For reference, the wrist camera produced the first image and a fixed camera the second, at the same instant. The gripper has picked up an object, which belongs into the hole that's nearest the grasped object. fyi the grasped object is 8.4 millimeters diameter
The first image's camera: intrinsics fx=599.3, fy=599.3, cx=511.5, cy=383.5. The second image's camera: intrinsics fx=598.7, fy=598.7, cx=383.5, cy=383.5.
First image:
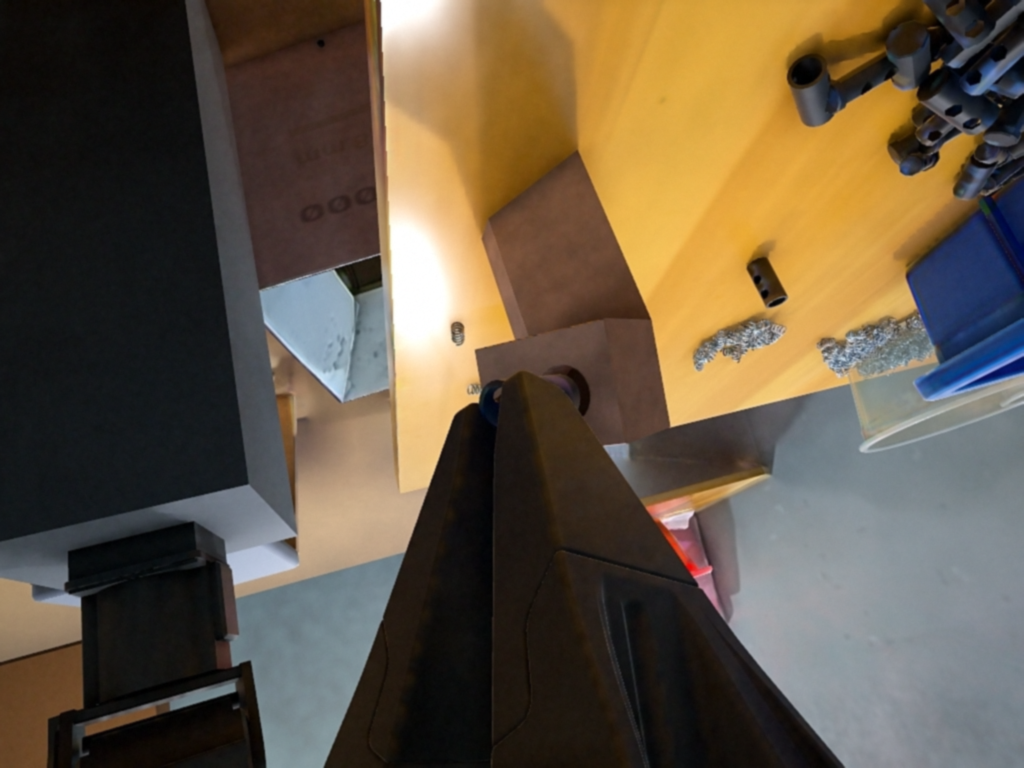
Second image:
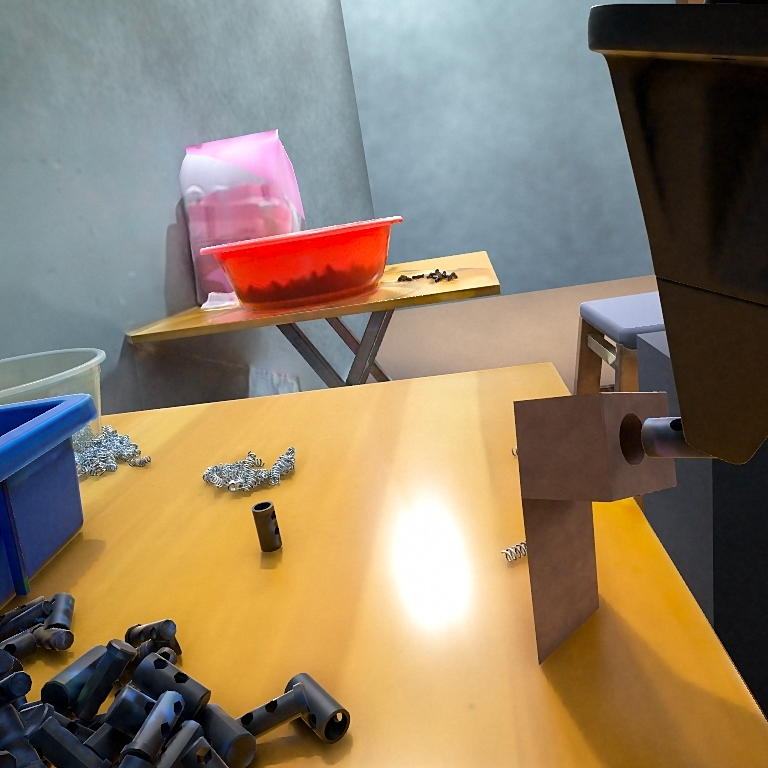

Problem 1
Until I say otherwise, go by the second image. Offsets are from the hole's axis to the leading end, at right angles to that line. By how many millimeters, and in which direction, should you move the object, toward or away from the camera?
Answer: 3 mm away from the camera
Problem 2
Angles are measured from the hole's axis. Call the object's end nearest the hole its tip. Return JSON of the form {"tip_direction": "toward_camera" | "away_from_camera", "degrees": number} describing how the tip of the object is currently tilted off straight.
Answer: {"tip_direction": "toward_camera", "degrees": 5}
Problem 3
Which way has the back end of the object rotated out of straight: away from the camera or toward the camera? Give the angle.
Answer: Away from the camera, 5°
